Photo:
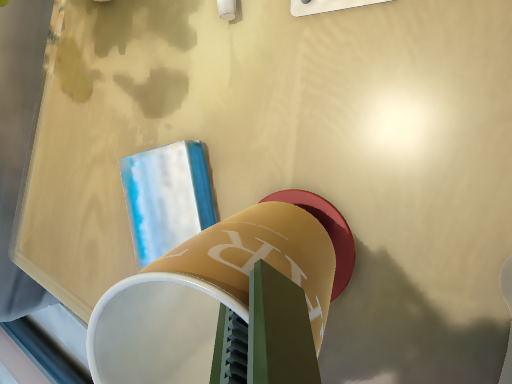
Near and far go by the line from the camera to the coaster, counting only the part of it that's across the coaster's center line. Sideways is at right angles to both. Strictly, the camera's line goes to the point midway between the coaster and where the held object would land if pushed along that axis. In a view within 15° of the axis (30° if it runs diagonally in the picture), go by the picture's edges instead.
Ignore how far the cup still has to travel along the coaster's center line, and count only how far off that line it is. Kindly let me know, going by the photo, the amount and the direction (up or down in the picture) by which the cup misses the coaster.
Up, 1.6 mm
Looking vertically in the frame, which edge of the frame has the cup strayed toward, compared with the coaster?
The top edge
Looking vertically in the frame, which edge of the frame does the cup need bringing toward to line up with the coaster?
The bottom edge
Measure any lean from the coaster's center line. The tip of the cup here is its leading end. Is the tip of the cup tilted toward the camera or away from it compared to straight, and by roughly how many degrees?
Away from the camera, 1.8°
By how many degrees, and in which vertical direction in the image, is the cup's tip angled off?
12.1° up
